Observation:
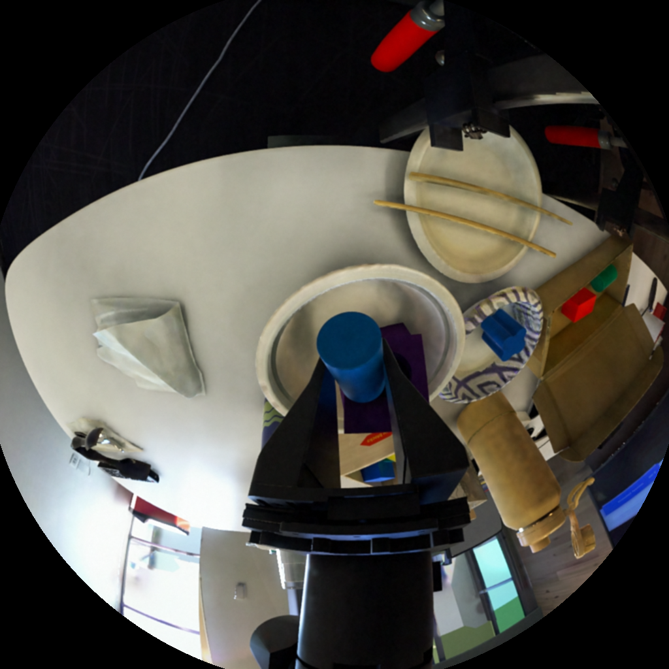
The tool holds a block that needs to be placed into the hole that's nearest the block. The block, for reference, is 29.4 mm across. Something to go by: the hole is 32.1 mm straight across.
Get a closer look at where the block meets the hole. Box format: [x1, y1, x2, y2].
[280, 300, 450, 470]
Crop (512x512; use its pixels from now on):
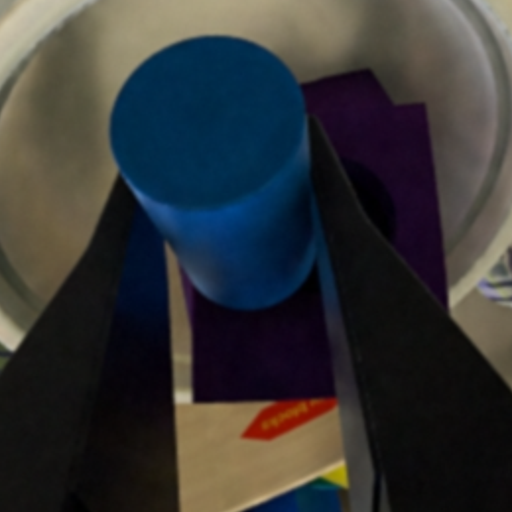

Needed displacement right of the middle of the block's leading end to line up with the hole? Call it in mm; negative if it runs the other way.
17

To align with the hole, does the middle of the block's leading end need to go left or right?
right

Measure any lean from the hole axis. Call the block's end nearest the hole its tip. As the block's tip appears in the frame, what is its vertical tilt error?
Tip tilted down

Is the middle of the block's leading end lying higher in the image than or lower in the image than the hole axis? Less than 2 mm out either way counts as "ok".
lower

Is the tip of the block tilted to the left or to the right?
The tip is tilted to the right.

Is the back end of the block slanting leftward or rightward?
It slants leftward.

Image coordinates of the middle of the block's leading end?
[249, 245]

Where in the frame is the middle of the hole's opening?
[325, 223]

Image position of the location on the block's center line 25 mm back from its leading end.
[234, 202]

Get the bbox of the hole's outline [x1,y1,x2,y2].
[254, 155, 396, 294]

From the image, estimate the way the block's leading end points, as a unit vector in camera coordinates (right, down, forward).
[0.21, 0.49, 0.84]

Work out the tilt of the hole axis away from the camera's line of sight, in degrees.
14

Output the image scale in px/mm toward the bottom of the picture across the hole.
4.3

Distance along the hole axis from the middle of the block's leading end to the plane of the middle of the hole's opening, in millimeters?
Unclear when looking along the axis: roughly 0 to 16 mm. A side view would help.

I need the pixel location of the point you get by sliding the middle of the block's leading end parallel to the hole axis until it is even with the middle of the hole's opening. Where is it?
[250, 248]
